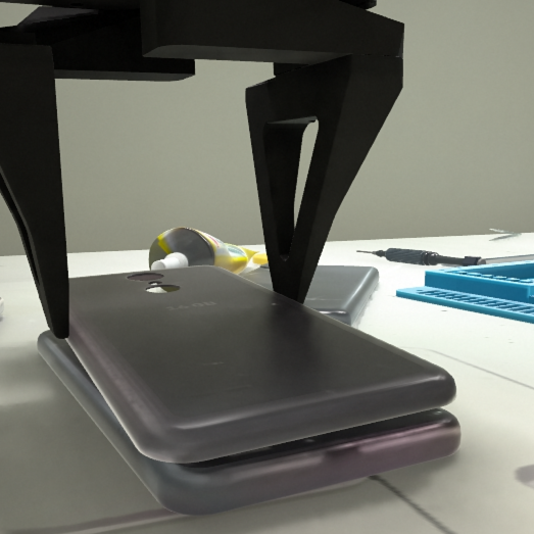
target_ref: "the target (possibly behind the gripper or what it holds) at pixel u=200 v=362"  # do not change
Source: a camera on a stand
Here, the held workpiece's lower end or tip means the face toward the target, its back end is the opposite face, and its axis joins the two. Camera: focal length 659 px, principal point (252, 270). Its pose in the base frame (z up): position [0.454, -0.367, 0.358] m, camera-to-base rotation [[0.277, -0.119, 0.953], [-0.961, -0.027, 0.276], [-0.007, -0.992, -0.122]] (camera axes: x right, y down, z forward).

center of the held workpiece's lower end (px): (198, 331)
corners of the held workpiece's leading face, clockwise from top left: (35, 292), (217, 273), (476, 398), (153, 474)
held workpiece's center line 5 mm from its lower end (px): (198, 315)
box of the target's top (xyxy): [35, 311, 474, 483]
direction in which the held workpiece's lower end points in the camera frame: [0.01, 0.98, 0.20]
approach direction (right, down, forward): [0.01, 0.99, 0.12]
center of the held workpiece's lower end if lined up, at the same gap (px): (199, 331)
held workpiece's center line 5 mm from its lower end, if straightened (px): (198, 314)
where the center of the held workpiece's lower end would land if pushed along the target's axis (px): (199, 362)
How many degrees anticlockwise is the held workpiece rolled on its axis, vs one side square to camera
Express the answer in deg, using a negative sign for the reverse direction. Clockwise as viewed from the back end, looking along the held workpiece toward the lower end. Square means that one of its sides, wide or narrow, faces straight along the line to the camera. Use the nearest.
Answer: 20
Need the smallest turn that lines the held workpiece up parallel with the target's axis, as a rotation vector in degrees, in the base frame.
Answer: [-1, 5, 0]
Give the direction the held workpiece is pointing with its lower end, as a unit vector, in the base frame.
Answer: [0.08, 0.02, -1.00]
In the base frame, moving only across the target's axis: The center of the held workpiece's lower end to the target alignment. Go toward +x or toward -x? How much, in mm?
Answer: +x, 1 mm
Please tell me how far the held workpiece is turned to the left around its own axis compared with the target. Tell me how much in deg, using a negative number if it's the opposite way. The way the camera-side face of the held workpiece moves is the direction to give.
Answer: 2
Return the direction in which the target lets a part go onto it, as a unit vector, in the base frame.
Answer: [0.00, 0.00, -1.00]
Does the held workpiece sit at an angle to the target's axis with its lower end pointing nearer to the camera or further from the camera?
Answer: further
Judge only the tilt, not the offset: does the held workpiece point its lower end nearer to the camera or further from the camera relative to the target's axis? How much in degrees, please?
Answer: further, 5°
